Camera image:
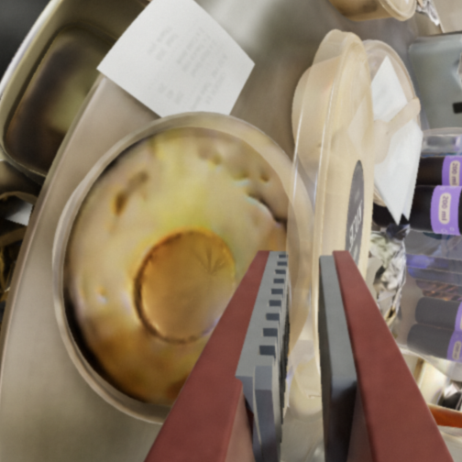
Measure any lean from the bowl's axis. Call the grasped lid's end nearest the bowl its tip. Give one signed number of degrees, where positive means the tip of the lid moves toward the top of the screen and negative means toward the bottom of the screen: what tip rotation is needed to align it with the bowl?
3
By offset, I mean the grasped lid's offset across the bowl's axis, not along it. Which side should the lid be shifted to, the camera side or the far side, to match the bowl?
The camera side, 26 mm.
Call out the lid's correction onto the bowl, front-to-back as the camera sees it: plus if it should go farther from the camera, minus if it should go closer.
-26 mm
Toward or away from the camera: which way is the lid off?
Away from the camera
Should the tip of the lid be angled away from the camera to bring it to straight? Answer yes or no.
yes
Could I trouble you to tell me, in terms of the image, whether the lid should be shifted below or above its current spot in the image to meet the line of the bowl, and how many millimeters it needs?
Below, 35 mm
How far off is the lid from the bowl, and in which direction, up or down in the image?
35 mm up
